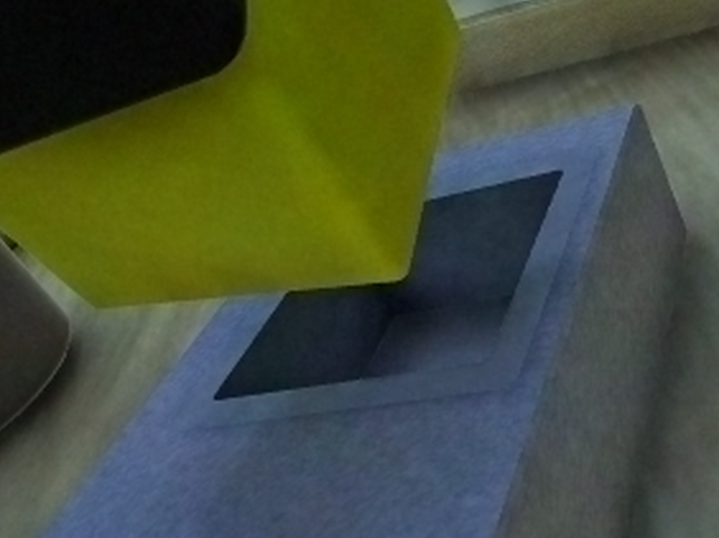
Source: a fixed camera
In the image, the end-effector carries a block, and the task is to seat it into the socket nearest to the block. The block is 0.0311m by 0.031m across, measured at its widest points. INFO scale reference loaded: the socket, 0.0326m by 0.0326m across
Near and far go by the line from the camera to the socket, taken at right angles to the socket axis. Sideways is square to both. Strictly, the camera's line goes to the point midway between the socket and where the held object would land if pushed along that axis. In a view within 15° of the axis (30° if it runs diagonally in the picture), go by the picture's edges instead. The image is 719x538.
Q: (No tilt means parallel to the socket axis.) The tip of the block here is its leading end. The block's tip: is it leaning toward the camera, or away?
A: away

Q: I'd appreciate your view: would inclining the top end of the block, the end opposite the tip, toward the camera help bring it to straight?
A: No

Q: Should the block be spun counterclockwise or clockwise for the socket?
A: Clockwise

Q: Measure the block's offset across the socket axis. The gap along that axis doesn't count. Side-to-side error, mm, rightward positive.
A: -3.5 mm

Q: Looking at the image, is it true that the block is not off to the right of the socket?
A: Yes

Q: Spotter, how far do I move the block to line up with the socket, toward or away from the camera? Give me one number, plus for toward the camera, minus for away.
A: -3.9 mm

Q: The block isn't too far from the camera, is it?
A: No, it isn't.
